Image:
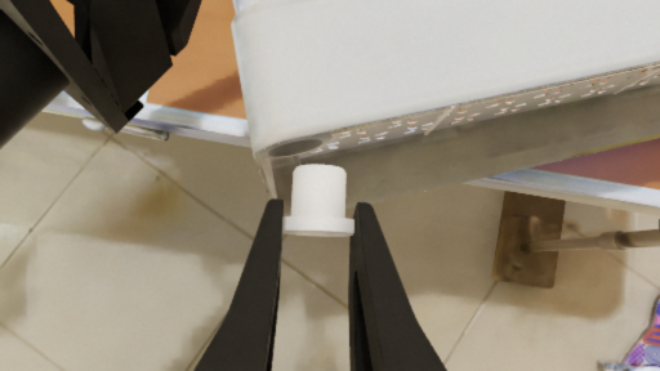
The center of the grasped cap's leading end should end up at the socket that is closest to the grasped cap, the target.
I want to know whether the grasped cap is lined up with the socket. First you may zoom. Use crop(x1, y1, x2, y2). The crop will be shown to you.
crop(230, 110, 410, 290)
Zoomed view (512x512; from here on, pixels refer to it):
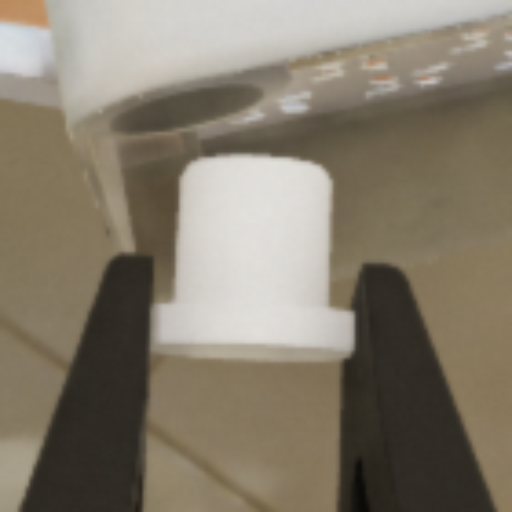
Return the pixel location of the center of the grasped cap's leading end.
(256, 168)
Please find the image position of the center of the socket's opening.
(186, 108)
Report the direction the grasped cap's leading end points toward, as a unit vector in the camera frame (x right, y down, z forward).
[0.04, -0.99, 0.15]
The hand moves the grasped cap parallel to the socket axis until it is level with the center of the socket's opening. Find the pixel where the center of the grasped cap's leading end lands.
(240, 97)
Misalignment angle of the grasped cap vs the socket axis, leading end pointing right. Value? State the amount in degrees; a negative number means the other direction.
15
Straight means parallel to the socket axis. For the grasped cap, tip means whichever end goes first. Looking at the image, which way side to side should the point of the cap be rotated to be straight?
Left
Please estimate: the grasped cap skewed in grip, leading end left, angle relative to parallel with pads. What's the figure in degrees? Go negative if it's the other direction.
0
